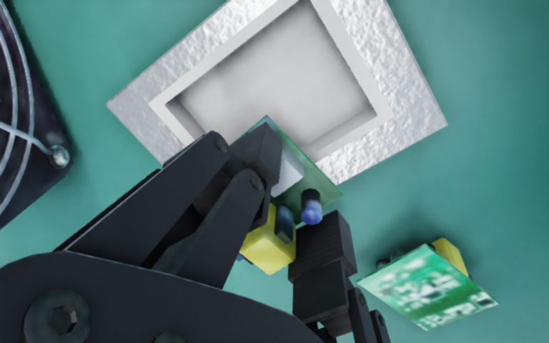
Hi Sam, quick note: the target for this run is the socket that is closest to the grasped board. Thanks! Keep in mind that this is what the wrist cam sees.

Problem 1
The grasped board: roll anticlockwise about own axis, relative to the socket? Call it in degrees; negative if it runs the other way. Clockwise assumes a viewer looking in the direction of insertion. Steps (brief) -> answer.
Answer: Across its leading end, its midline runs from (210, 161) to (287, 229)
Matched to the socket, that would run from (215, 157) to (282, 231)
So it's rolled about 7° anticlockwise
=> 7

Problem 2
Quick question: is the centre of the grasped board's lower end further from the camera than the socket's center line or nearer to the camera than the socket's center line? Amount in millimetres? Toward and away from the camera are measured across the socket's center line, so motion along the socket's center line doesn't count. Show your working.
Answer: Leading end at (251, 197), socket at (270, 110)
Gap along the axis ≈ 6.0 mm
Pushed straight in, it lands at (253, 187)
Its miss has a component of 79.2 px further from the camera
Scale that way ≈ 2.79 px/mm
Offset = 79.2 / 2.79 = 28.4 mm
=> further, 28.4 mm

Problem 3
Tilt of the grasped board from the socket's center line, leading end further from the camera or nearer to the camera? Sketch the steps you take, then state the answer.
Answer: Leading end at (251, 197)
10 mm back along its center line: (247, 217)
If it were straight, that would be at (247, 215)
The difference has a component of 1.9 px further from the camera
At about 2.67 px/mm, that's 1.9 / 2.67 = 0.7 mm
Its rear end leans asin(0.7 / 10) = 4° that way, so its leading end points nearer to the camera
=> nearer

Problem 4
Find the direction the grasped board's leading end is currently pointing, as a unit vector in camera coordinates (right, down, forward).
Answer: [0.06, -0.54, 0.84]

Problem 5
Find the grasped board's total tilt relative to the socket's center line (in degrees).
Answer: 4°
